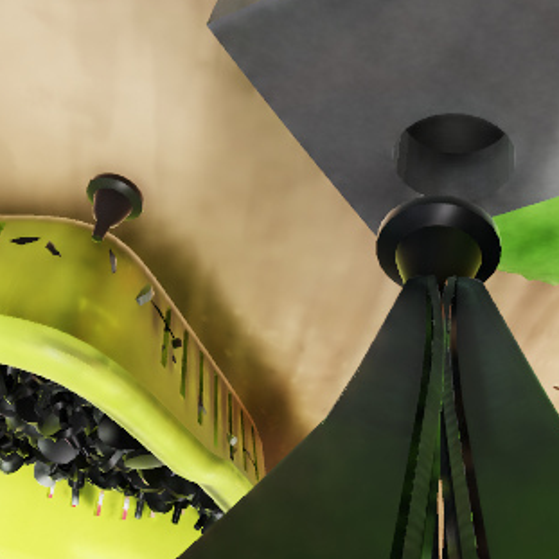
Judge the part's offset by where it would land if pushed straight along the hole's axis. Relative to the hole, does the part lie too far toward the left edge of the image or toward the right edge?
It lies too far toward the left edge.
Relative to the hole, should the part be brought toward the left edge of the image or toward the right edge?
It should be brought toward the right edge.
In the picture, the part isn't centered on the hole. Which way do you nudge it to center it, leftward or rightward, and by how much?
Rightward, 1.5 mm
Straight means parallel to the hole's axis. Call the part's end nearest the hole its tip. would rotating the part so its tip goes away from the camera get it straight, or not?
no
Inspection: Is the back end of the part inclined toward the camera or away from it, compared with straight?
The back end is inclined 9° toward the camera.
